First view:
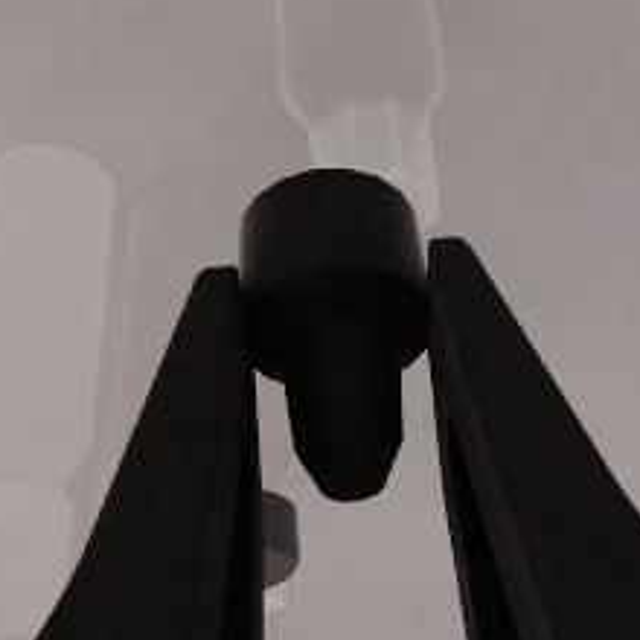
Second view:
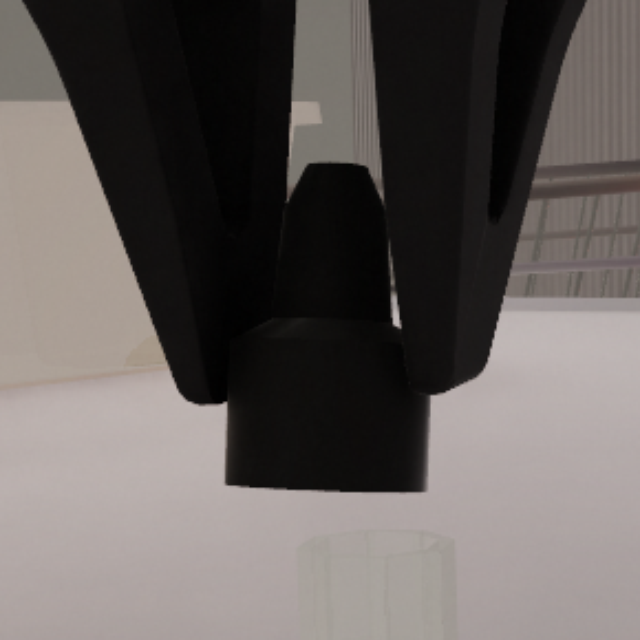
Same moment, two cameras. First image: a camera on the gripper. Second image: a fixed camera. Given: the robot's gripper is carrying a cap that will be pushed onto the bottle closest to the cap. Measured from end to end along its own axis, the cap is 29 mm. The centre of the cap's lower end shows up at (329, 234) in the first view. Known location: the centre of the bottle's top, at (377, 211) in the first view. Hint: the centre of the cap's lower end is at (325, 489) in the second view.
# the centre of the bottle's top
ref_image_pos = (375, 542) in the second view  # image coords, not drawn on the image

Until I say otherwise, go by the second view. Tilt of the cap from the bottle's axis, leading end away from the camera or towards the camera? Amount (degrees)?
8° towards
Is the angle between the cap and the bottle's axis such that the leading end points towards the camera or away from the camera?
Towards
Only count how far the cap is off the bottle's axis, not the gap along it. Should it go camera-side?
Yes.
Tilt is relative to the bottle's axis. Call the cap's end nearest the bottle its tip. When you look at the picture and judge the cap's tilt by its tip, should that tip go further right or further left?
The tip should go further right.
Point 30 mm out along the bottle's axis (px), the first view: (406, 474)
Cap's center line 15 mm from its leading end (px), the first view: (338, 349)
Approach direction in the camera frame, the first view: [-0.13, -0.80, 0.58]
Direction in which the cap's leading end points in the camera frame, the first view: [-0.14, -0.70, 0.70]
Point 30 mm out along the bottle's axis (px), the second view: (366, 201)
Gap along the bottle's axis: 4.3 mm
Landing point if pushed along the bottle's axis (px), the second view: (326, 535)
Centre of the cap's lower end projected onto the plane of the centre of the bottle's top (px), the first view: (326, 202)
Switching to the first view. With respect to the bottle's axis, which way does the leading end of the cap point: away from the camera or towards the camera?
Away
